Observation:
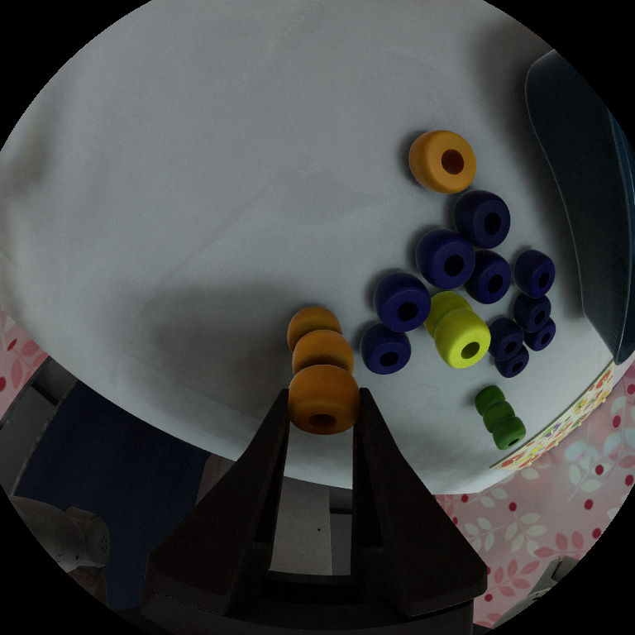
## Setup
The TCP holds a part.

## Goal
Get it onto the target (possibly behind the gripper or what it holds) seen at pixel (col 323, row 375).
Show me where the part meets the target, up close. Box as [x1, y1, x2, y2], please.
[230, 300, 370, 440]
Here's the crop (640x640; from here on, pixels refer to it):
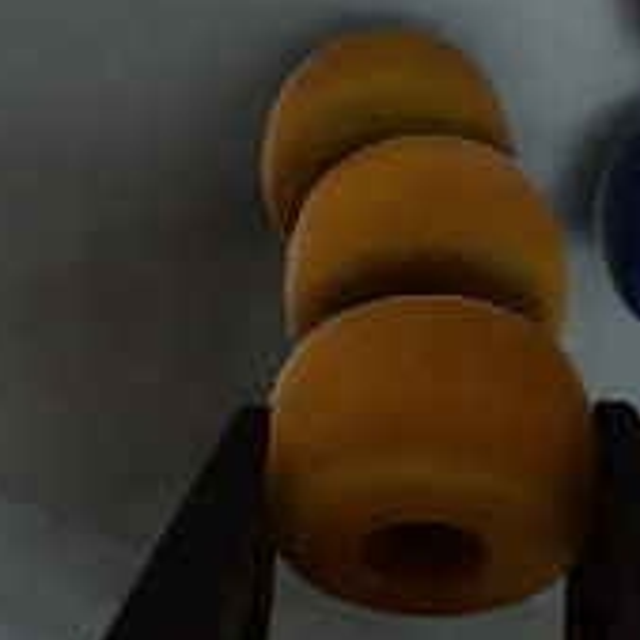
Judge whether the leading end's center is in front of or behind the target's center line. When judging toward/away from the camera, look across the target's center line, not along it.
In front
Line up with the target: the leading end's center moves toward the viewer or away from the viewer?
Away
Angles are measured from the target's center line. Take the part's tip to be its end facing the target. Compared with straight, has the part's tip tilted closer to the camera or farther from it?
Closer to the camera.
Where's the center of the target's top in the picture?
[430, 347]
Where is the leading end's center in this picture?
[433, 380]
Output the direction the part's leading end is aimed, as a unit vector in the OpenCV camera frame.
[0.06, -0.59, 0.80]
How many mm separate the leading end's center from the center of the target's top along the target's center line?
6.3 mm
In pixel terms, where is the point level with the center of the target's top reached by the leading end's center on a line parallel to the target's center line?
[431, 331]
